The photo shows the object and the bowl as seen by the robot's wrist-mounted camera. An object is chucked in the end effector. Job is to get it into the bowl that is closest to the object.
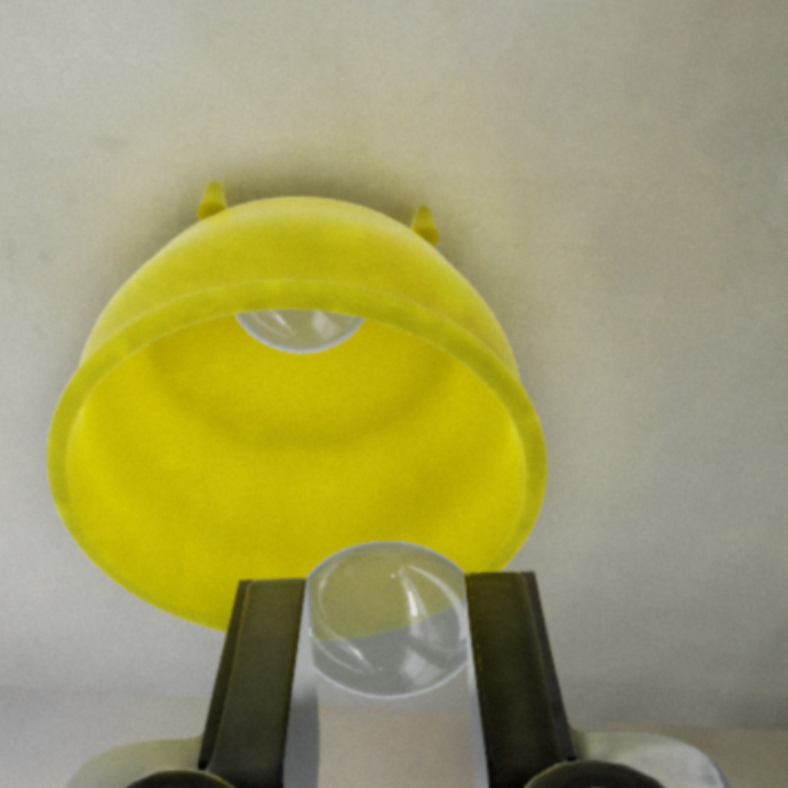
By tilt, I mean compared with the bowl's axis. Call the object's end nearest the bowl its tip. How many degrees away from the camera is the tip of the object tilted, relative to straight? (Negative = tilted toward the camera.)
8°

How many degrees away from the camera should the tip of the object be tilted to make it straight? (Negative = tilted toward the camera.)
-8°

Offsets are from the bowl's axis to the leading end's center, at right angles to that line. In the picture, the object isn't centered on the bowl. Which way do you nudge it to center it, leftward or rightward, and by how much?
Leftward, 10.7 mm
